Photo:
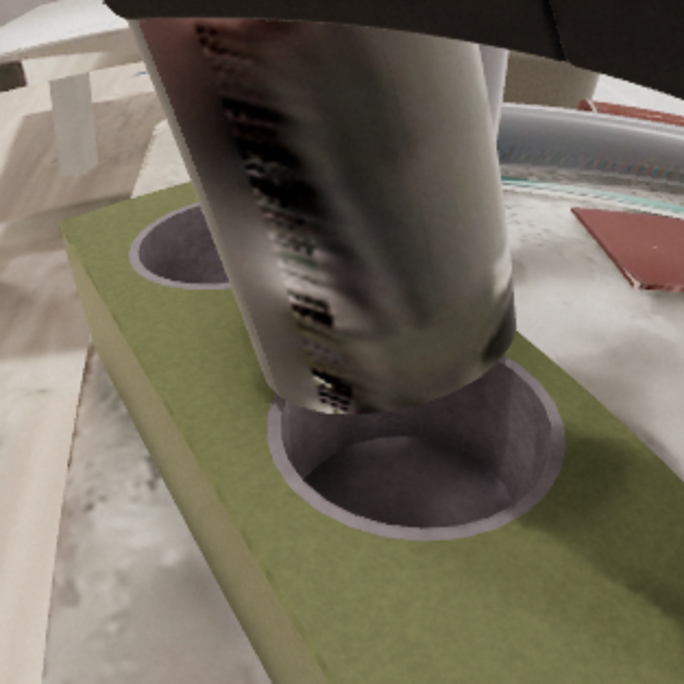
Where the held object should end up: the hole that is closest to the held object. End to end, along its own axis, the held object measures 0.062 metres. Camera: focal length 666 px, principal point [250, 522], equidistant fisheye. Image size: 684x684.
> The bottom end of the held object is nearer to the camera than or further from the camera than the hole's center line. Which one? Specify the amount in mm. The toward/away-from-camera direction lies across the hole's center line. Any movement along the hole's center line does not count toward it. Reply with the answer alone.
7.8 mm further

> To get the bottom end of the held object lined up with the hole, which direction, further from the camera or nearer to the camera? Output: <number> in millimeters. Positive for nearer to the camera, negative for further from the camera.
7.8

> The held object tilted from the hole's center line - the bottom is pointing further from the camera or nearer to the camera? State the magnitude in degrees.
2° nearer

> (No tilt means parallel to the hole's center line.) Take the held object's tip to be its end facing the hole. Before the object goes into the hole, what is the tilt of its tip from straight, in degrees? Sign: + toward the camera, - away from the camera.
+2°

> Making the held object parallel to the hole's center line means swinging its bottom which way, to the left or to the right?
left

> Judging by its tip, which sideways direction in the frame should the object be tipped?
Left

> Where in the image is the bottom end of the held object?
[387, 331]

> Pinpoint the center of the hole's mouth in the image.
[419, 419]

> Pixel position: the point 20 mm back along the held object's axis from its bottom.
[353, 190]

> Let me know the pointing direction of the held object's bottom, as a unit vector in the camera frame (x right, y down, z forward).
[0.30, 0.65, 0.69]

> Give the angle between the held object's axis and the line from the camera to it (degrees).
58

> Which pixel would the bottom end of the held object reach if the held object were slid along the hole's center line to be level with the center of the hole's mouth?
[384, 376]

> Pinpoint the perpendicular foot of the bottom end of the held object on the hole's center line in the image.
[424, 373]

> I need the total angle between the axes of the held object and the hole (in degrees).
13
